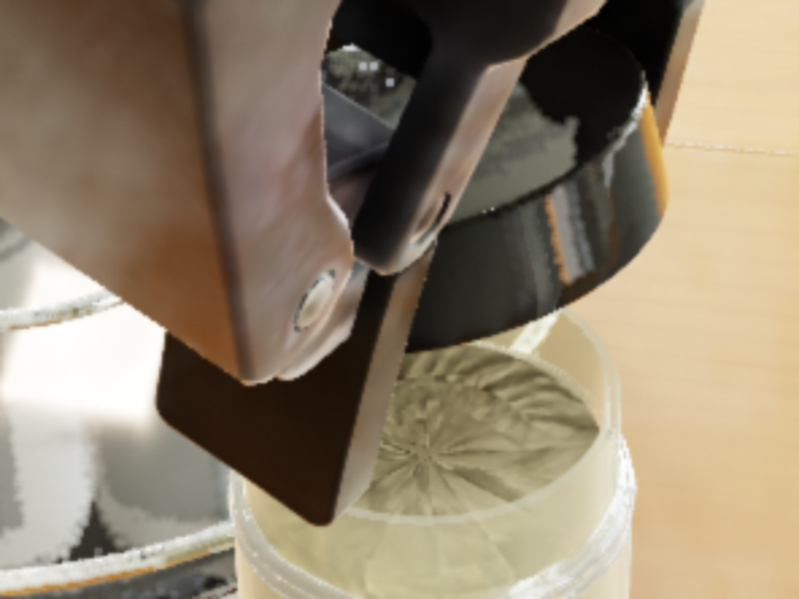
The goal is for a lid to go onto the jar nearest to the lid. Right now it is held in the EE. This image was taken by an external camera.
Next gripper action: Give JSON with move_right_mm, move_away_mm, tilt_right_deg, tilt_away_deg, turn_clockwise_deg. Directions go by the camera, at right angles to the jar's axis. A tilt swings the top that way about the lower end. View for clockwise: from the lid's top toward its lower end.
{"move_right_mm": -2.1, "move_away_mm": 0.9, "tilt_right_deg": 12, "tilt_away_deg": -9, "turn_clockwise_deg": 0}
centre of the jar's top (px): (426, 389)
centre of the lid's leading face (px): (442, 229)
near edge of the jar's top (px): (429, 526)
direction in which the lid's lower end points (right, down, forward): [0.27, 0.85, 0.45]
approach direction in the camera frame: [0.08, 0.79, 0.60]
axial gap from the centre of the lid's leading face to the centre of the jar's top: 22 mm
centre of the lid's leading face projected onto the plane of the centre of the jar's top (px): (446, 394)
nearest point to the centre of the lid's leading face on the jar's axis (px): (421, 224)
